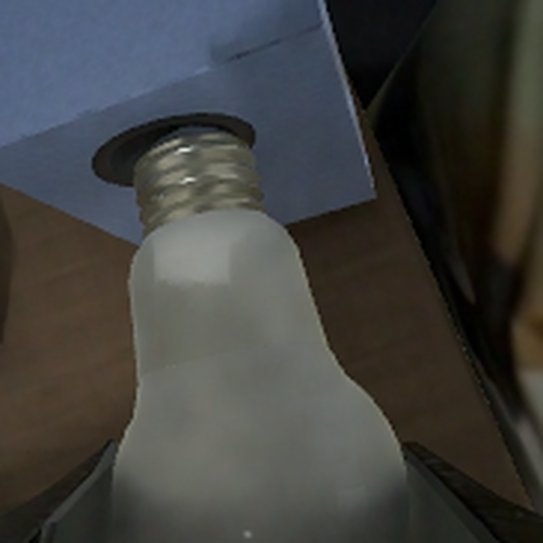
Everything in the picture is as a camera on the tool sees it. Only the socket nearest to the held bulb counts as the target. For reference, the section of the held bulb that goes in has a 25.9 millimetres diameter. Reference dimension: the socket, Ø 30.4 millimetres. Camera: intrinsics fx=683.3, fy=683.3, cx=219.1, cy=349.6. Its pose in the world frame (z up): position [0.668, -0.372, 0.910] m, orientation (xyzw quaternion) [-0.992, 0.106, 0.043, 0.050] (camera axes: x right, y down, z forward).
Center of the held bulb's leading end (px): (187, 135)
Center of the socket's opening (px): (174, 154)
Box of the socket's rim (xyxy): [107, 121, 239, 181]
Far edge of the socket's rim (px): (180, 178)
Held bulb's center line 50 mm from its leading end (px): (233, 368)
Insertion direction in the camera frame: [-0.21, -0.97, 0.11]
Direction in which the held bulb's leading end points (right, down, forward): [-0.19, -0.97, 0.13]
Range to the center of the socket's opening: 16.3 cm
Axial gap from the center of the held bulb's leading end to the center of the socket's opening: 1.9 mm
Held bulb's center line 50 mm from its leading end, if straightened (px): (236, 368)
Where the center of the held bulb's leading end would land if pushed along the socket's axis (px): (185, 127)

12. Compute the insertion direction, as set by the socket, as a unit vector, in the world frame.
[0.00, 1.00, 0.00]

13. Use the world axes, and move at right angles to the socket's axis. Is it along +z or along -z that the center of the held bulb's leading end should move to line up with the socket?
-z

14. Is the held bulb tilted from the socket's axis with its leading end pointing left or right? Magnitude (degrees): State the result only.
Right, 1°

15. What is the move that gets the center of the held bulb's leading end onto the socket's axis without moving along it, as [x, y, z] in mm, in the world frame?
[-4.4, 0.0, -12.4]

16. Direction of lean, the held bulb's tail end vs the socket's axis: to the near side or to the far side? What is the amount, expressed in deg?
Near side, 1°

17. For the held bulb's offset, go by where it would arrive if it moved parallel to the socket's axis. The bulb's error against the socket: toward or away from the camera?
Toward

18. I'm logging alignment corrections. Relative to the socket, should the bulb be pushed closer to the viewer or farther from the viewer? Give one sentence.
It should be pushed farther from the viewer.
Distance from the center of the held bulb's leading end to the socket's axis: 13.2 mm
